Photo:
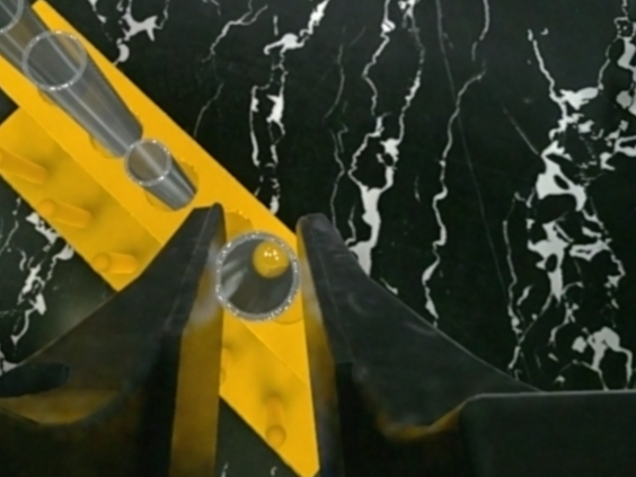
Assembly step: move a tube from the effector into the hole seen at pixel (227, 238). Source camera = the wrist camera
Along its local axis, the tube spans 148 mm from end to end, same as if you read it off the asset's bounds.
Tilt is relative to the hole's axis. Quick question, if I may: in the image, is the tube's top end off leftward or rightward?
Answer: It is off 2° leftward.

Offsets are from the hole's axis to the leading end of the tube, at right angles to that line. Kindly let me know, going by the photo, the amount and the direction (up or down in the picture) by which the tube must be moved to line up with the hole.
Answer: Up, 8.3 mm

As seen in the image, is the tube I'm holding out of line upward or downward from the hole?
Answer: downward

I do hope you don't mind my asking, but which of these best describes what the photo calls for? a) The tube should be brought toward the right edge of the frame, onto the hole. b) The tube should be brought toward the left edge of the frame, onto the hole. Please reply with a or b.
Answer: b

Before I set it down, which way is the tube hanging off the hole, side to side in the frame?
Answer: Right

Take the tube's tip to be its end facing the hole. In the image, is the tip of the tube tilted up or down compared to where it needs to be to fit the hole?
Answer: up
